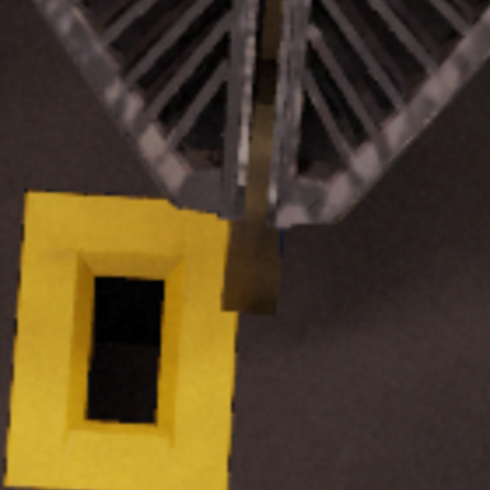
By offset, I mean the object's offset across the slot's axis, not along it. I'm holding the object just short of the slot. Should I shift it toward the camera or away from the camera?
I should shift it toward the camera.

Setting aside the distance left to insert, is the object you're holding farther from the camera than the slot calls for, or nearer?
Farther

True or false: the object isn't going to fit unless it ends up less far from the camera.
True

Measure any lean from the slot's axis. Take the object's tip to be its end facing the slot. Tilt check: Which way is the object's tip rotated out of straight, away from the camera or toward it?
The tip is rotated 4.0° toward the camera.

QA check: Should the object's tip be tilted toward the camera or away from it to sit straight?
The tip should be tilted 4.0° away from the camera.

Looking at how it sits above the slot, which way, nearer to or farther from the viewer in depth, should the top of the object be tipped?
Toward the viewer

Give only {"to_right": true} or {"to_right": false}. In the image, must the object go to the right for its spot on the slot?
{"to_right": false}
